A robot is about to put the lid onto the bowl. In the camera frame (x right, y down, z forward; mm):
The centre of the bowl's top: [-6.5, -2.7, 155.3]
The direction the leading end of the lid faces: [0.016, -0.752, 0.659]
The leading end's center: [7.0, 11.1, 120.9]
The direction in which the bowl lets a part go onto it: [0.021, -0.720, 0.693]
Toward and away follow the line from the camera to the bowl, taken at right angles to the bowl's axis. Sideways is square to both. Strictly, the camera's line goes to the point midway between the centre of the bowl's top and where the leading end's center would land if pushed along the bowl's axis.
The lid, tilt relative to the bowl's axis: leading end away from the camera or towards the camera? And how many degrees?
Towards, 3°
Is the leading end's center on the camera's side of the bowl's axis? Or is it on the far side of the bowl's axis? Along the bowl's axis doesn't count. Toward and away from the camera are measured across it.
Camera's side
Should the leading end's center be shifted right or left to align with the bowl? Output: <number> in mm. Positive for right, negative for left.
-14
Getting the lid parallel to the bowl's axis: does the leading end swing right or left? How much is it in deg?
0°
